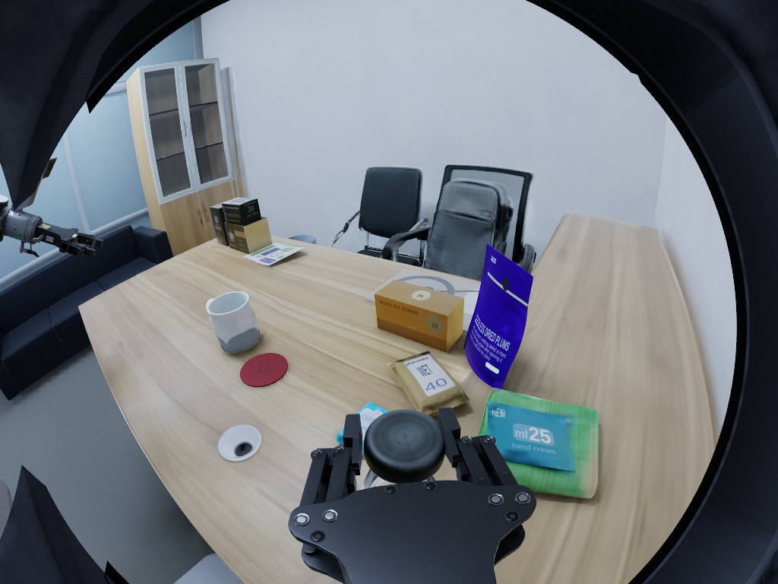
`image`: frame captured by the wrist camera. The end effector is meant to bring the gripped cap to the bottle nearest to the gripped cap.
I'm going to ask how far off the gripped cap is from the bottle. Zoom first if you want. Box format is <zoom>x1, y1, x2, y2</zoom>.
<zoom>330, 400, 470, 540</zoom>
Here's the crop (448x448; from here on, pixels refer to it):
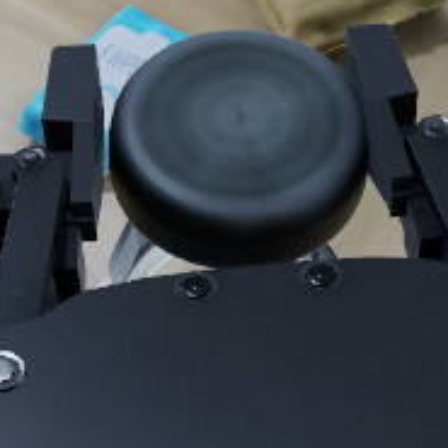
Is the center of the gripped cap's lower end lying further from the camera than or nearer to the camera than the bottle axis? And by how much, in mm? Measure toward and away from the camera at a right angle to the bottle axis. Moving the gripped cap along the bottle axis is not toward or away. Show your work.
Leading end at (238, 163), bottle at (214, 266)
Gap along the axis ≈ 15.6 mm
Pushed straight on, it lands at (241, 213)
Its miss has a component of 50.7 px further from the camera
Scale that way ≈ 4.91 px/mm
Offset = 50.7 / 4.91 = 10.3 mm
Answer: further, 10.3 mm
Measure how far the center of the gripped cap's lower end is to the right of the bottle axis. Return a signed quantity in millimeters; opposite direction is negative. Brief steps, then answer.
Leading end at (238, 163), bottle at (214, 266)
Gap along the axis ≈ 15.6 mm
Pushed straight on, it lands at (241, 213)
Its miss has a component of 31.2 px to the right
Scale that way ≈ 5.95 px/mm
Offset = 31.2 / 5.95 = 5.2 mm
Answer: 5.2
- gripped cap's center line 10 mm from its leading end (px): (240, 127)
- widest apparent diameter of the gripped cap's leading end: 257 px
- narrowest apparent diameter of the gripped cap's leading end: 203 px
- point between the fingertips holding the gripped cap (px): (224, 81)
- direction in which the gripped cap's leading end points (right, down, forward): [-0.01, 0.88, 0.48]
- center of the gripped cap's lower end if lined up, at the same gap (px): (209, 219)
